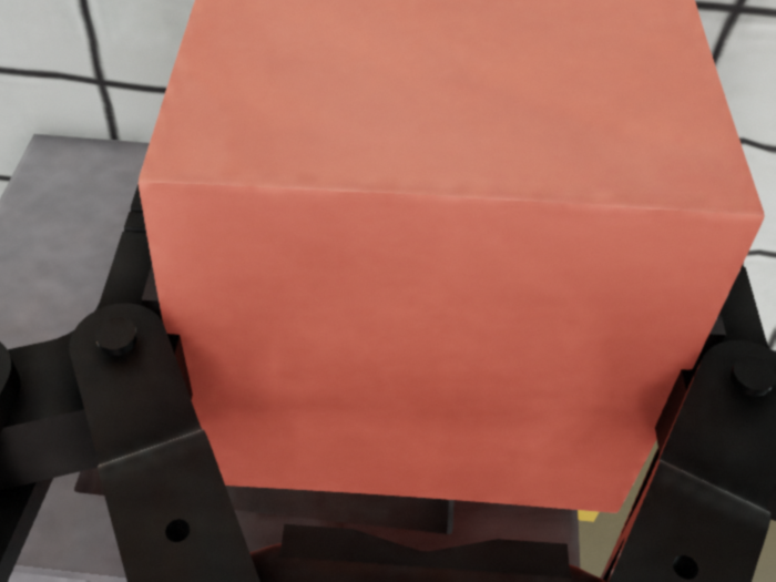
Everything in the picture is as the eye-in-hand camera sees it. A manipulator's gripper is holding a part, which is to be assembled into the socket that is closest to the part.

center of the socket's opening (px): (291, 354)
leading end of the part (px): (414, 332)
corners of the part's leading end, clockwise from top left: (260, 194), (581, 212), (620, 515), (200, 486)
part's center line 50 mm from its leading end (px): (432, 125)
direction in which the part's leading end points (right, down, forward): [0.00, 0.67, 0.74]
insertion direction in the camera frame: [0.01, 0.66, 0.75]
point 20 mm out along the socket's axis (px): (285, 295)
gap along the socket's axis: 0.0203 m
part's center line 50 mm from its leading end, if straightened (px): (428, 129)
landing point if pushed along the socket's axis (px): (410, 391)

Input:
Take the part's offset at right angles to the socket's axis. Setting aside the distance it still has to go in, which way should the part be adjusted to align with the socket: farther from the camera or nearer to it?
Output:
Farther

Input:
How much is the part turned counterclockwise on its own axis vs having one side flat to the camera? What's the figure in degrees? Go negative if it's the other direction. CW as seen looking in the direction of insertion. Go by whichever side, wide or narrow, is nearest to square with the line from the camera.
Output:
2

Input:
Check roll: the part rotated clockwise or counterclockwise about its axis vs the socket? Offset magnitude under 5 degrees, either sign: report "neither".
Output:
neither

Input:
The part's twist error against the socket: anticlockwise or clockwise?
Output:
The twist error is anticlockwise.

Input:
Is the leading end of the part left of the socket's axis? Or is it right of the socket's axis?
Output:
right

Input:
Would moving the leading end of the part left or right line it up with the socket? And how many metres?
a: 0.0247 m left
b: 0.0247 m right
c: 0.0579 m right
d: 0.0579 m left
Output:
a

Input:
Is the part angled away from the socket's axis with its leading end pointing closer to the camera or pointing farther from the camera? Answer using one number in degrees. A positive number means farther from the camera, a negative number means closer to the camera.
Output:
-1

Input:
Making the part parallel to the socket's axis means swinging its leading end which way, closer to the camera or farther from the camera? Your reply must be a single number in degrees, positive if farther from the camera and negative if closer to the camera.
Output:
1
